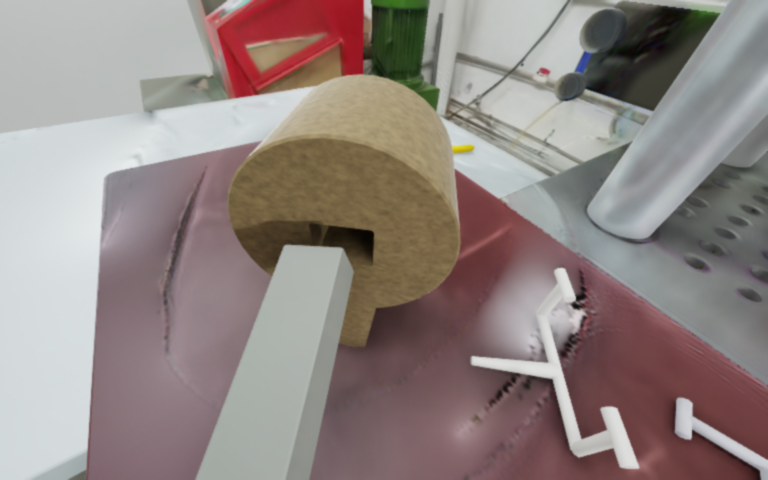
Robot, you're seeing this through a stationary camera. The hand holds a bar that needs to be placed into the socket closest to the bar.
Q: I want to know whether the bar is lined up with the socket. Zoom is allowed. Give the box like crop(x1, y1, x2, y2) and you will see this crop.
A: crop(110, 50, 540, 480)
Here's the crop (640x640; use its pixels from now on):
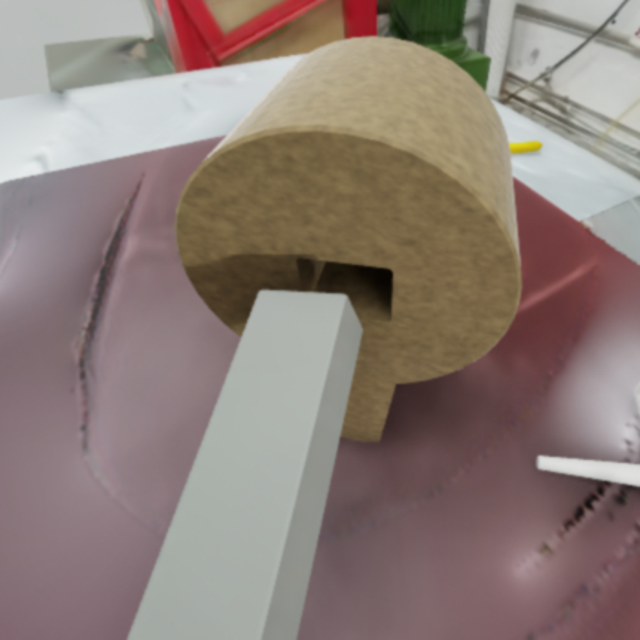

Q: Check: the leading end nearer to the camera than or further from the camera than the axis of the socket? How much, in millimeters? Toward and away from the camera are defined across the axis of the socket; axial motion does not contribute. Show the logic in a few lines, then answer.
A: Leading end at [314, 309], socket at [346, 291]
Gap along the axis ≈ 8.0 mm
Pushed straight in, it lands at [326, 276]
Its miss has a component of 8.0 px nearer to the camera
Scale that way ≈ 3.67 px/mm
Offset = 8.0 / 3.67 = 2.2 mm
=> 2.2 mm nearer

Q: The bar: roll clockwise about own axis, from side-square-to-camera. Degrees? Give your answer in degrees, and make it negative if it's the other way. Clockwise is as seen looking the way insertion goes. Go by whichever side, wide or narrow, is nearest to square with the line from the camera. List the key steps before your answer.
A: Across its leading end, its midline runs from [272, 306] to [356, 311]
Square to the camera, that would run from [269, 297] to [357, 320]
So it's rolled about 25° anticlockwise
=> -25

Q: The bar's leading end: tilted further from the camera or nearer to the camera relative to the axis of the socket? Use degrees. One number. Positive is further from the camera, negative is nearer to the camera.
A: -12

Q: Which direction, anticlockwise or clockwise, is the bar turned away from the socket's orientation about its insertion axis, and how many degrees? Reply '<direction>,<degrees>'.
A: anticlockwise,8

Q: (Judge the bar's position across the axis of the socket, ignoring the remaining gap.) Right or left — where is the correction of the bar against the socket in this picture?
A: Right

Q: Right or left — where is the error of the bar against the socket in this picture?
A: Left

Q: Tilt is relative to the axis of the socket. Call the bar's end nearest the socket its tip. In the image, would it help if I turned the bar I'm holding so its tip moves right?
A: Yes

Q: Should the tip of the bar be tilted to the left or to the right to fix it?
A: The tip should be tilted to the right.

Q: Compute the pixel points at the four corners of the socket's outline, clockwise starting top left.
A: [295, 257], [393, 269], [391, 322], [305, 311]

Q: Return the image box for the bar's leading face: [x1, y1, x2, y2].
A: [258, 287, 364, 328]

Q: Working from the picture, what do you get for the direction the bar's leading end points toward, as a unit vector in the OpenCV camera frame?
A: [0.14, -0.84, 0.53]

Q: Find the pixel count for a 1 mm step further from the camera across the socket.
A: 3.6

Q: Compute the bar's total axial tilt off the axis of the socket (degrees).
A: 13
